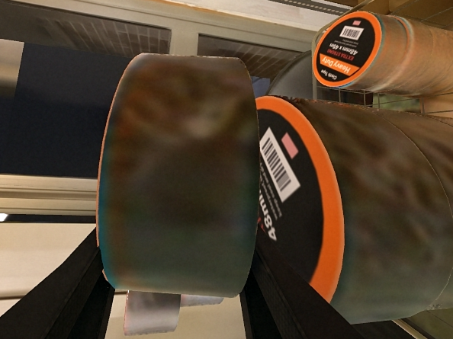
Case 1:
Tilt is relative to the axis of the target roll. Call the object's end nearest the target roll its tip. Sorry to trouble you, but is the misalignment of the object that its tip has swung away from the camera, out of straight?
No

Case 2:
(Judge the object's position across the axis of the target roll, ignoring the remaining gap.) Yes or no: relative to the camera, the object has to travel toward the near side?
No

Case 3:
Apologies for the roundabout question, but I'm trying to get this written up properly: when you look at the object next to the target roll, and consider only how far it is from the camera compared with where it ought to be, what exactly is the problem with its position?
It's too close to the camera

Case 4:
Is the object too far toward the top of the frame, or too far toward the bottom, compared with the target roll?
Too far toward the top

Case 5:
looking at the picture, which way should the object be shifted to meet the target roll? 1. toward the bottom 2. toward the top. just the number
1

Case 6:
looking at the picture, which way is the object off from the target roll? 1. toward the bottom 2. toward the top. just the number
2
